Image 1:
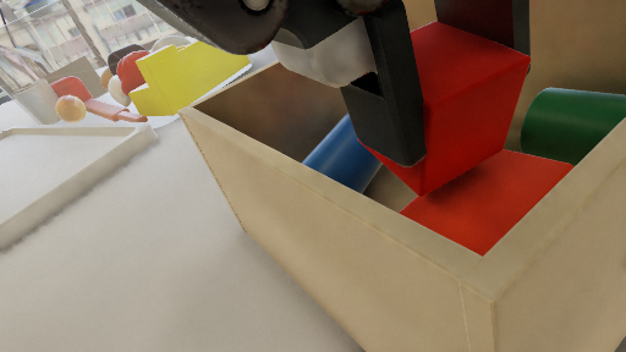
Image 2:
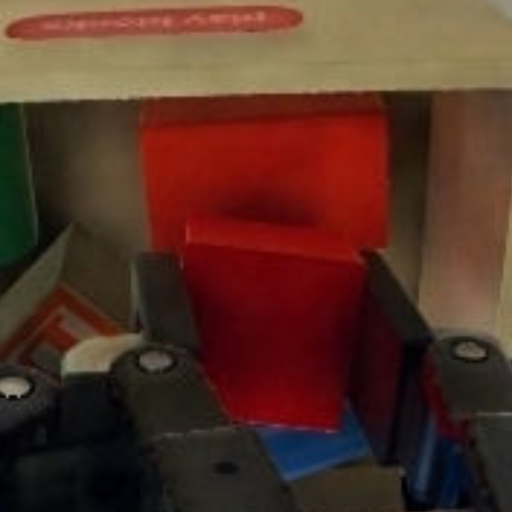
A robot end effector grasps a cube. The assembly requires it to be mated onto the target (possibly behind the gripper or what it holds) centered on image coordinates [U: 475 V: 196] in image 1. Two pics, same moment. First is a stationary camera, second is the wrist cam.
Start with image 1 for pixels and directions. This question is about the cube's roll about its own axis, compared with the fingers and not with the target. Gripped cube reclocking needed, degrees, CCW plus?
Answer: +5.8°
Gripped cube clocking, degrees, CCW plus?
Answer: -5.8°
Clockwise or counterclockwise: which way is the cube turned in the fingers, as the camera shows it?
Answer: clockwise
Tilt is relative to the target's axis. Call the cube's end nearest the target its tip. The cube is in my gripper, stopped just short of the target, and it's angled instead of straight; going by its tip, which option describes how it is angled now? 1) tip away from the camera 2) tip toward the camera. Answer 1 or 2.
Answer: 1
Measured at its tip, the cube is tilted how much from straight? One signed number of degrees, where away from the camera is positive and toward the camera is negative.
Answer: +10.6°
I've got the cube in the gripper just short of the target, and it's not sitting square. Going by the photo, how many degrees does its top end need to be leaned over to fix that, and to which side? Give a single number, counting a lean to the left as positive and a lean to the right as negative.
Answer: 12.1°
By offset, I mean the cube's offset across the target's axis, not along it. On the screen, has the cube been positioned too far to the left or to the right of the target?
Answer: It has been positioned too far to the left.
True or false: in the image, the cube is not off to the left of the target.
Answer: False
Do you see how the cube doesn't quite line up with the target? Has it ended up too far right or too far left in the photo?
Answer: It's ended up too far left.
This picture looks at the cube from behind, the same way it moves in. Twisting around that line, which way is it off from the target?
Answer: Clockwise.
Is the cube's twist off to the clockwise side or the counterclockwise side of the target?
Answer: clockwise
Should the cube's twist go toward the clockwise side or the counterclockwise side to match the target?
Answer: counterclockwise
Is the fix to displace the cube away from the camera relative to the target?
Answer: No
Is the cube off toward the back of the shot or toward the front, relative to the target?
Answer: Toward the back
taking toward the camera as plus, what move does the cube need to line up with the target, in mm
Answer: +13.2 mm
